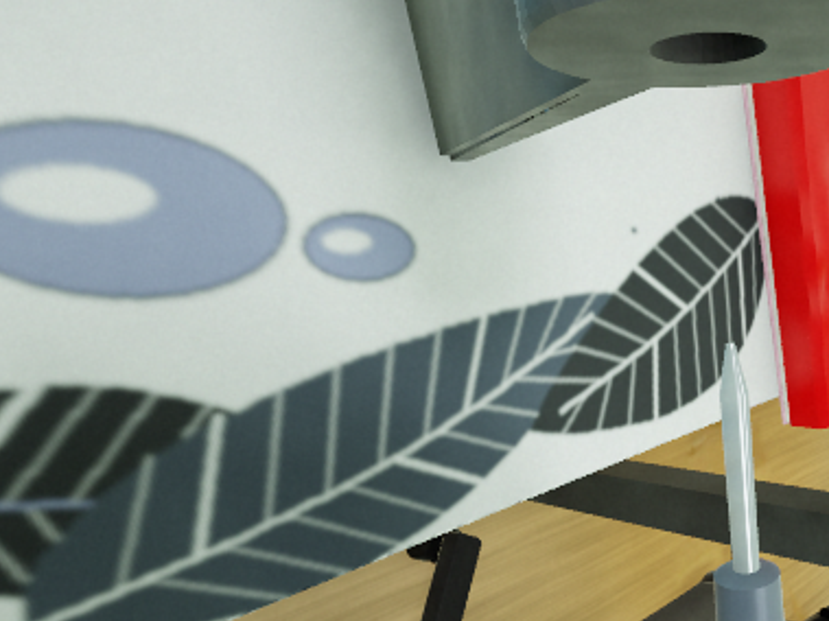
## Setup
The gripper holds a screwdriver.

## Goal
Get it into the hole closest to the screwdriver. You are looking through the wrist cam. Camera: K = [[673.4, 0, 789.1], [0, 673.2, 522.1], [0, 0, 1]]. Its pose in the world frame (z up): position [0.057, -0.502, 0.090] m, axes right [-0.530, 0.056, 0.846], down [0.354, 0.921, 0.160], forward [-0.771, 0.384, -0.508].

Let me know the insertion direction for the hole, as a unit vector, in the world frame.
[0.00, -1.00, 0.00]
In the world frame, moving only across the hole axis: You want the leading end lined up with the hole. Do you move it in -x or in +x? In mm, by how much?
1.2 mm +x
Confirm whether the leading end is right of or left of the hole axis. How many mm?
0.2 mm left
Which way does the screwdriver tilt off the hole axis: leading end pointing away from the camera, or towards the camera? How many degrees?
1.9° towards
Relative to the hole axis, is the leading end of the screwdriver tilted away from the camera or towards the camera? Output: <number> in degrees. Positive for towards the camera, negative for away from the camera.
1.9
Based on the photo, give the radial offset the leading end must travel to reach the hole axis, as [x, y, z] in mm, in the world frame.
[1.2, 0.0, 1.2]
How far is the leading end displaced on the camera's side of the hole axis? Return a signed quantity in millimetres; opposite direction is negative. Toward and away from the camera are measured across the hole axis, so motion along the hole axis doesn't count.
-1.7
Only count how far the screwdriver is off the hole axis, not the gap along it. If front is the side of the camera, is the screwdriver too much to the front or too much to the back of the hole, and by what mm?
Too much to the back, 1.7 mm.
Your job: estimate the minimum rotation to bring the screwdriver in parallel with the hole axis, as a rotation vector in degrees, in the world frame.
[2, 0, -1]
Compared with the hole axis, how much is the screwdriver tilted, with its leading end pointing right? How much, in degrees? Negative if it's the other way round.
0.9
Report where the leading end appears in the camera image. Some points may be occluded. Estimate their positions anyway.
(730, 343)
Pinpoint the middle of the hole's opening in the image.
(708, 49)
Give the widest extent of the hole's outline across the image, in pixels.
118
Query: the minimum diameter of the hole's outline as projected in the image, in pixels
32
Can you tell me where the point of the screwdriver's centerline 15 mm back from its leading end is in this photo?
(742, 517)
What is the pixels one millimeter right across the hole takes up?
15.3
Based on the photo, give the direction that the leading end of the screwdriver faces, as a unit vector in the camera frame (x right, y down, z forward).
[-0.04, -0.91, -0.41]
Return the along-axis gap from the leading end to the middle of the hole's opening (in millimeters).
19.1
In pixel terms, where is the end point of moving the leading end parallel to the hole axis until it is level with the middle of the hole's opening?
(705, 56)
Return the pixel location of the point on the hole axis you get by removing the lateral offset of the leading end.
(733, 346)
